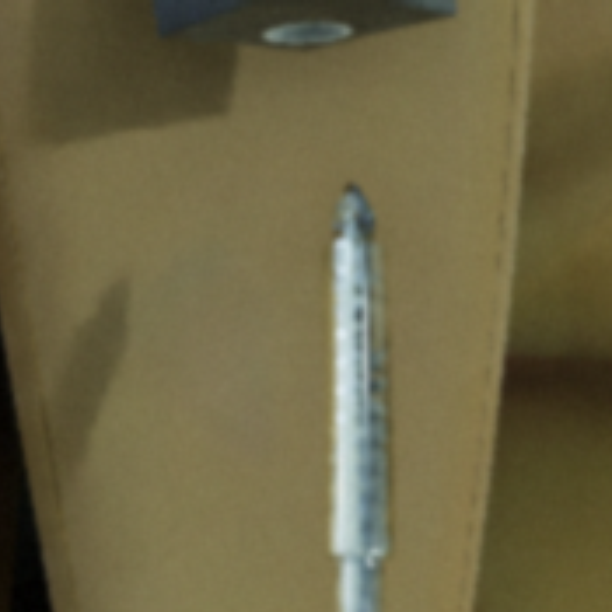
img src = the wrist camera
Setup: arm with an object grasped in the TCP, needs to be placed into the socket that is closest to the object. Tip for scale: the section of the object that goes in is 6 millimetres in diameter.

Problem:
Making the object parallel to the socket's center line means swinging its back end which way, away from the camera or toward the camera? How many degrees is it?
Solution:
20 deg away
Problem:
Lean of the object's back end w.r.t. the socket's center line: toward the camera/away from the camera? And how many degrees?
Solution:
20 deg toward
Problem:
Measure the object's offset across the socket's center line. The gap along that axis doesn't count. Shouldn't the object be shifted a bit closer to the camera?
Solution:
No
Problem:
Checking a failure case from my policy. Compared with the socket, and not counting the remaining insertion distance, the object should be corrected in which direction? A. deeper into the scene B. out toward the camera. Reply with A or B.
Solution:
A
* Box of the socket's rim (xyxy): [270, 24, 344, 41]
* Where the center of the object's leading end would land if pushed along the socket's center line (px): [332, 19]
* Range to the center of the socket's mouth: 18.3 cm
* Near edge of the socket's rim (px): [306, 25]
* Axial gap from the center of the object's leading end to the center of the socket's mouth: 2.6 cm
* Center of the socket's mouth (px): [307, 33]
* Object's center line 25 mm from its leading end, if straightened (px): [365, 344]
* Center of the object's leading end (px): [351, 184]
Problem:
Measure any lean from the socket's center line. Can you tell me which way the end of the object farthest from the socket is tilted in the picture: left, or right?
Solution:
Left
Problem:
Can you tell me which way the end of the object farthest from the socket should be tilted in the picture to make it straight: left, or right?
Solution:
Right
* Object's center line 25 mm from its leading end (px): [356, 336]
